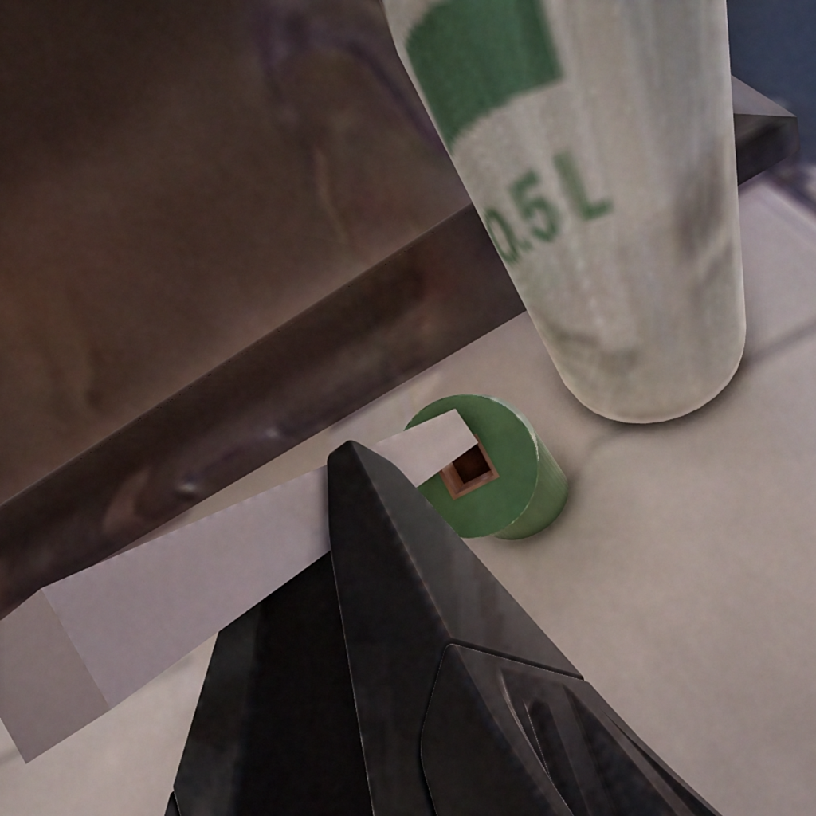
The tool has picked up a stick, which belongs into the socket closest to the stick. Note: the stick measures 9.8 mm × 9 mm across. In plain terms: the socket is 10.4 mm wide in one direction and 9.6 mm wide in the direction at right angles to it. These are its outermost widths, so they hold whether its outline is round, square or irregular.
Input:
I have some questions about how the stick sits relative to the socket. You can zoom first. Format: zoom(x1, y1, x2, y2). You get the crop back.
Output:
zoom(350, 350, 570, 570)
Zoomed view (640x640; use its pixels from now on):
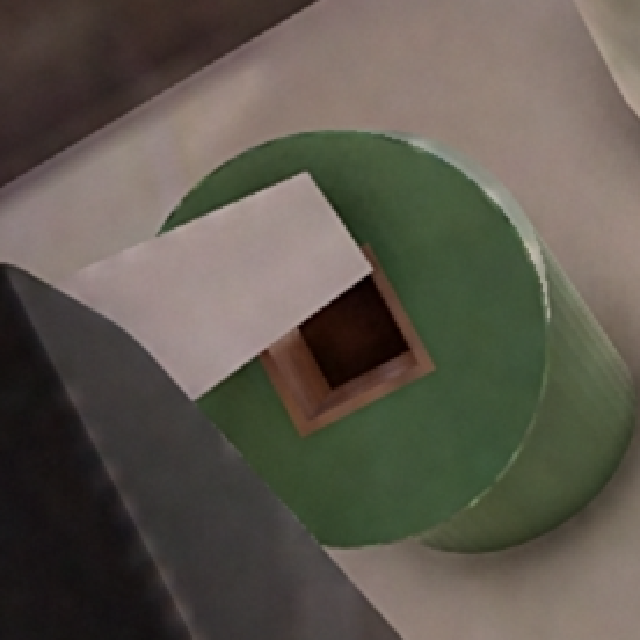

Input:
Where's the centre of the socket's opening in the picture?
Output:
[334, 341]

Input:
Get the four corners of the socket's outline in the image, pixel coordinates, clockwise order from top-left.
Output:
[251, 318], [362, 259], [419, 364], [307, 421]

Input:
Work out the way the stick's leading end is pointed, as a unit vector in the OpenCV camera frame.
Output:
[0.33, -0.11, 0.94]

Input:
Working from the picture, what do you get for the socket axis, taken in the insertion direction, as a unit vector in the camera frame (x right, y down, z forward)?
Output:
[0.20, -0.02, 0.98]

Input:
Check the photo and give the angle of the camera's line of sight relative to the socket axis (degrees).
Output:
9°

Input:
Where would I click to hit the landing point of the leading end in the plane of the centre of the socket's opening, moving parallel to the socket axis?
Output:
[304, 247]

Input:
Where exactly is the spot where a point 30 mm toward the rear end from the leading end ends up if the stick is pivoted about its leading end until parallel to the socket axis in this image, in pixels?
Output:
[222, 288]

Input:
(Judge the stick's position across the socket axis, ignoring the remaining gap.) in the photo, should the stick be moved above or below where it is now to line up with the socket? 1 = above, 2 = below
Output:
2

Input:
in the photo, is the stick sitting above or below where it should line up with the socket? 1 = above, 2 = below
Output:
1

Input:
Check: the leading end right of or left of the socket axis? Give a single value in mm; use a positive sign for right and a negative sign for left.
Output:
-2

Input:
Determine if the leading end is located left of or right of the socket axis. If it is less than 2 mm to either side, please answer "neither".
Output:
left

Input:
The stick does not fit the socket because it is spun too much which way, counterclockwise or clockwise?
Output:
counterclockwise

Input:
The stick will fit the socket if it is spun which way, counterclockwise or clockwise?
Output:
clockwise

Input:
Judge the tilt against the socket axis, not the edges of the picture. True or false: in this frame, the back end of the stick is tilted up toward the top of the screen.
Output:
False

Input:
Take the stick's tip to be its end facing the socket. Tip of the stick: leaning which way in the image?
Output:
Right
